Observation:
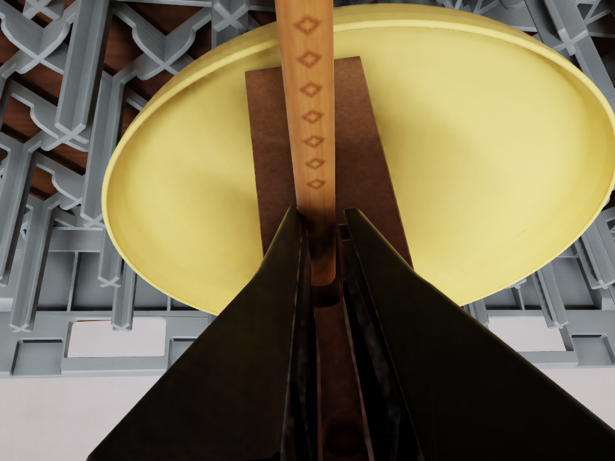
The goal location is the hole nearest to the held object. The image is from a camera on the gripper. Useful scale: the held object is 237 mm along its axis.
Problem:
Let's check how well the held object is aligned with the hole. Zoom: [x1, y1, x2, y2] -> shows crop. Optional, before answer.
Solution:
[270, 210, 410, 350]
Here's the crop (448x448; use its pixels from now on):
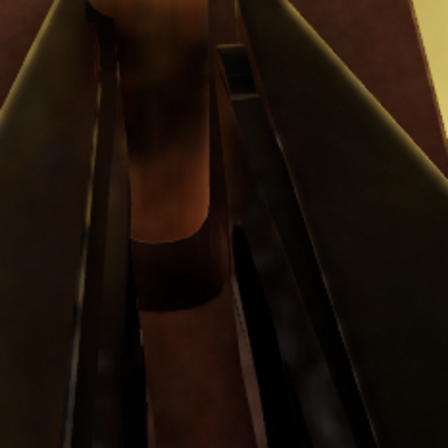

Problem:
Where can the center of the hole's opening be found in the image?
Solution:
[166, 255]

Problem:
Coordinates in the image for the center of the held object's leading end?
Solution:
[160, 206]

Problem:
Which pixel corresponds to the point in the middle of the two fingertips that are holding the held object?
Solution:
[154, 72]

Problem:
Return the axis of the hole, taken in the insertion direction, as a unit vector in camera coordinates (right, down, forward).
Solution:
[0.06, 0.54, 0.84]

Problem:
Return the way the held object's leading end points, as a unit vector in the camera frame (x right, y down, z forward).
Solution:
[0.05, 0.54, 0.84]

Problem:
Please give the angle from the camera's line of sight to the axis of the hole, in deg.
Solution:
27

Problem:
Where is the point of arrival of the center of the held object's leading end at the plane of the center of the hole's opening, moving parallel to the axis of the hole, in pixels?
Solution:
[162, 226]

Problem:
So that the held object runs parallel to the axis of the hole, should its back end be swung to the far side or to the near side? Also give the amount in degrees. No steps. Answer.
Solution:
0 degrees

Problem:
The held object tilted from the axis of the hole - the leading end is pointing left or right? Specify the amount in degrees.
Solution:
1 degree left

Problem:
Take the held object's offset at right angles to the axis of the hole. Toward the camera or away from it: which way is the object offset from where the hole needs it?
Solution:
Away
